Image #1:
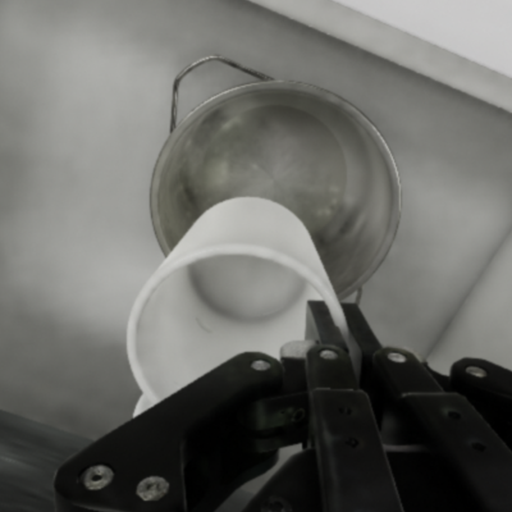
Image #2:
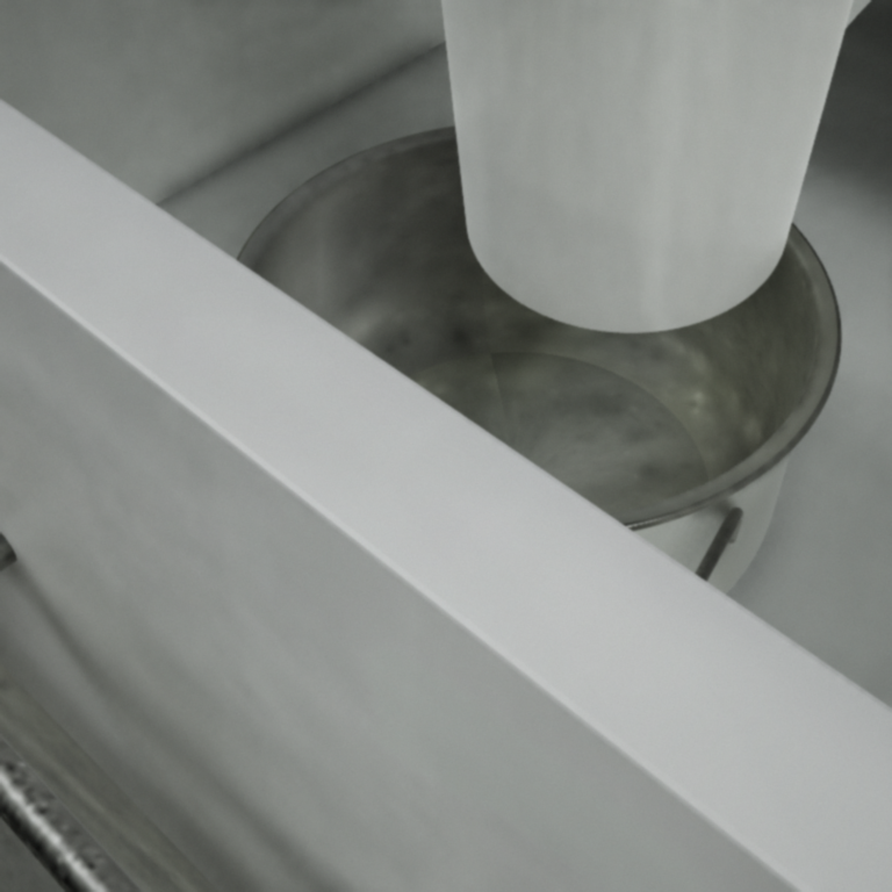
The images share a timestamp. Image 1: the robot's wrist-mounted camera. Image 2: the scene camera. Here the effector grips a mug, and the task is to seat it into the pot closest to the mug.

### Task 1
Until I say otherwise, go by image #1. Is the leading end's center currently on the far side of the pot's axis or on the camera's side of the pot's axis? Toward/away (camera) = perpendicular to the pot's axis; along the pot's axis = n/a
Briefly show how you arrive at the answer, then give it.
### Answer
Image #1: leading end at (248, 260), pot at (273, 211)
Image #2: leading end at (625, 216), pot at (528, 295)
Let g be the gap along the axis, d the offset away from image #1's camera, and s the offset to the right in image #1
s ≈ -10.5 mm
In image #1 it looks 24.3 mm out along the axis: 0.33 g + 0.94 d + 0.07 s = 24.3
In image #2 it looks 16.5 mm out along the axis: 0.75 g + 0.61 d + 0.24 s = 16.5
Solving: g = 5.2 mm, d = 24.8 mm
=> Far side
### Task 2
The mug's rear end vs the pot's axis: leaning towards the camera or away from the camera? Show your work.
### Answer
If it were straight, the mug would be seen about 26° from end-on
It's seen about 20° from end-on
Its rear end leans 26 - 20 = 6° towards the camera, so its leading end points away from the camera
=> Towards
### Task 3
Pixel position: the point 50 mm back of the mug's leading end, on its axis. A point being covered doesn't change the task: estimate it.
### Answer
(242, 305)
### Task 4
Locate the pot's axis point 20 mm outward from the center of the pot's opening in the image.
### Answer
(273, 226)
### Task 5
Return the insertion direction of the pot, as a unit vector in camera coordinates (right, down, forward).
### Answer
[0.05, -0.36, 0.93]
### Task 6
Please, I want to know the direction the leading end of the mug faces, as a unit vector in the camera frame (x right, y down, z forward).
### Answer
[0.05, -0.27, 0.96]
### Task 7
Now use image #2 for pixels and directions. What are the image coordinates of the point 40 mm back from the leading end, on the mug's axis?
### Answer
(638, 50)
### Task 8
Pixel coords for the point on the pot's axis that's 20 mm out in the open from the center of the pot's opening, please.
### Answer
(532, 213)
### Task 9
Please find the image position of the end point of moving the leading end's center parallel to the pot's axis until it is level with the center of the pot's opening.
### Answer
(622, 236)
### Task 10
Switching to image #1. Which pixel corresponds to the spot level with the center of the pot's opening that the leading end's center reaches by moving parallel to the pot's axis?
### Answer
(249, 256)
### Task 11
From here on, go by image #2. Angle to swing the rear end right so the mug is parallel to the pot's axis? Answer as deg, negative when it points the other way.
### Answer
+2
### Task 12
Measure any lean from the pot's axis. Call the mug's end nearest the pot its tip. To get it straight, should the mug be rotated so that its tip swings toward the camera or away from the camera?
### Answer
Toward the camera
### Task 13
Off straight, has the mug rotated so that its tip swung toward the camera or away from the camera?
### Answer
Away from the camera
